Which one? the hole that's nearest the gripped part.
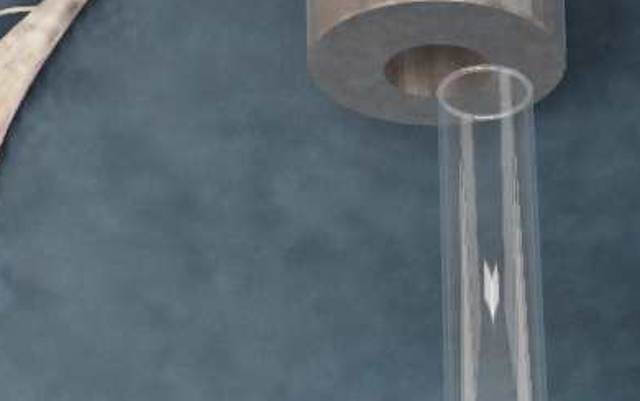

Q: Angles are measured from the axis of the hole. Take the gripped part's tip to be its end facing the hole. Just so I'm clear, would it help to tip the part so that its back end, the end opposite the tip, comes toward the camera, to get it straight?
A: No

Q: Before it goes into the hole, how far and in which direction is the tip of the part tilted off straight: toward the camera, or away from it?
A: 6° away from the camera

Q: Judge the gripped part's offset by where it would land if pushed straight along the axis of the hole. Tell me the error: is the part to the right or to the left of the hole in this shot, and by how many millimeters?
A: To the right, 9.8 millimeters

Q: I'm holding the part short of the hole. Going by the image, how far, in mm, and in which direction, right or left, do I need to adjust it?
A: 9.8 mm, left

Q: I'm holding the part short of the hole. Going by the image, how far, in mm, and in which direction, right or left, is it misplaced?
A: 9.8 mm, right

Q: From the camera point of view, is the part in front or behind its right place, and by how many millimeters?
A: In front, 1.9 mm

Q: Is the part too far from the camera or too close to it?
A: Too close to the camera, by 1.9 mm.
